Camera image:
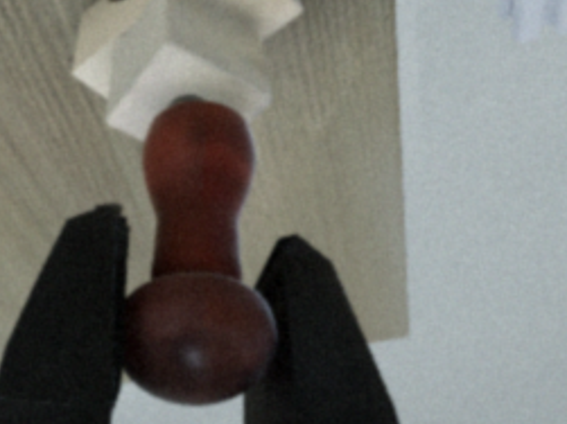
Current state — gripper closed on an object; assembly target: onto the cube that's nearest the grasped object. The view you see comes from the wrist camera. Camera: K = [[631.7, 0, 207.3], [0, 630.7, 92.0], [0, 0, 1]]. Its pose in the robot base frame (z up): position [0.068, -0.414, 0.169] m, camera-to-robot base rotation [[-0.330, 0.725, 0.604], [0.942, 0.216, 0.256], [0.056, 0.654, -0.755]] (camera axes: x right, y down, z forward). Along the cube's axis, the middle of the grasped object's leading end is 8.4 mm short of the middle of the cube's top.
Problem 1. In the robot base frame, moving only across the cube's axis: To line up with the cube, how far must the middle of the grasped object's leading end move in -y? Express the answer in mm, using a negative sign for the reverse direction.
2.2

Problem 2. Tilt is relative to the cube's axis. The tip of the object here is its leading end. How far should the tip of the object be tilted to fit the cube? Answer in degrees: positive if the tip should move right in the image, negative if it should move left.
-4°

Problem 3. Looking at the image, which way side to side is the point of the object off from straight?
Right

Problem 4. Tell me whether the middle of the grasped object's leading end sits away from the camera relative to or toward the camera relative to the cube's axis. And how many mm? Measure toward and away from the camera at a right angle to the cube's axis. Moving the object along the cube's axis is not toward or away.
0.1 mm toward

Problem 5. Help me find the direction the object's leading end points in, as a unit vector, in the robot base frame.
[-0.05, 0.05, -1.00]

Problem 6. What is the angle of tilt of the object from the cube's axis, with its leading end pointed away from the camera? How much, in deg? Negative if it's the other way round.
-2

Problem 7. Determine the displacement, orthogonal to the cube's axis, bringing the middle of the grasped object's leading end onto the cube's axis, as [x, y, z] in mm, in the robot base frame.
[0.9, -2.2, 0.0]

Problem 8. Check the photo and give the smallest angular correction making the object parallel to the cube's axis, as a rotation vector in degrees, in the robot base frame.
[-3, -3, 0]
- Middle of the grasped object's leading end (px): (199, 136)
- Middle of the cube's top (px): (188, 112)
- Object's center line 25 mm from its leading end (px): (197, 228)
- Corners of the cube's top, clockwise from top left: (168, 42), (276, 101), (204, 170), (100, 124)
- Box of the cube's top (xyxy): [100, 42, 276, 170]
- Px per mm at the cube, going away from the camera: 3.1
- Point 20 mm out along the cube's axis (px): (191, 176)
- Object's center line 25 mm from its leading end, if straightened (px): (205, 226)
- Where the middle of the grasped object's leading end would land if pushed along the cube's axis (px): (197, 111)
